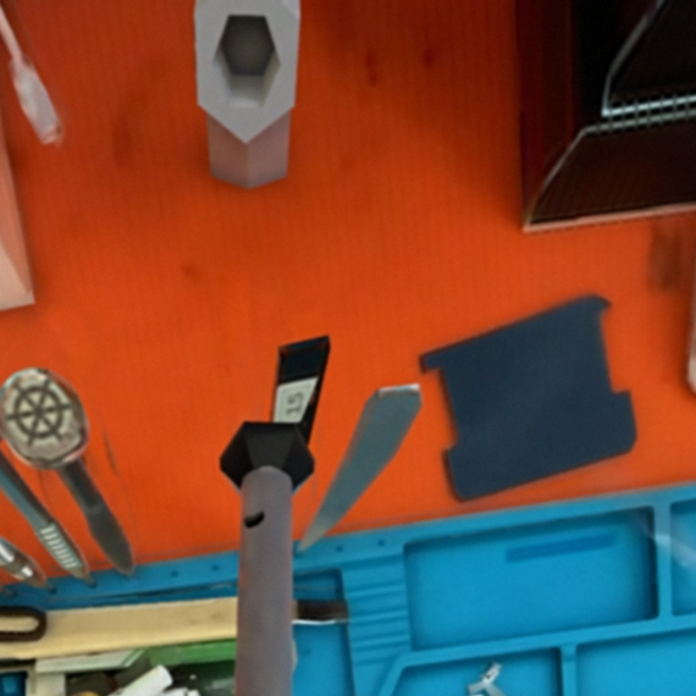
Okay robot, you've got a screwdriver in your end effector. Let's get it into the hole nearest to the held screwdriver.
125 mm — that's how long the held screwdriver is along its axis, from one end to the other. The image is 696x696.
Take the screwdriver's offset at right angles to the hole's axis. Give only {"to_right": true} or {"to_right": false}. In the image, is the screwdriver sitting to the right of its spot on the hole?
{"to_right": true}

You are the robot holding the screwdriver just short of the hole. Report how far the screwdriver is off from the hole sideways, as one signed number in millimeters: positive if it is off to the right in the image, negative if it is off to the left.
+6.9 mm

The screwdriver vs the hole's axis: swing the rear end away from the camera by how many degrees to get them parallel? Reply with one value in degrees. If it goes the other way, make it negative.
-5

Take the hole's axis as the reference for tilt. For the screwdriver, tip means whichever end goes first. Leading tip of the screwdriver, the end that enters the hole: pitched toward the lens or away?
Toward the lens

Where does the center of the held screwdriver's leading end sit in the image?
(267, 454)

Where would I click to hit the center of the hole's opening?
(246, 63)

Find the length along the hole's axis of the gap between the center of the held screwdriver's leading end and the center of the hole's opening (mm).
145.3

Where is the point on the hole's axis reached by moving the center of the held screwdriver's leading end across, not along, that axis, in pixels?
(224, 452)

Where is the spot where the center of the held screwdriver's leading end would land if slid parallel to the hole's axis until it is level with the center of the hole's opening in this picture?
(272, 64)
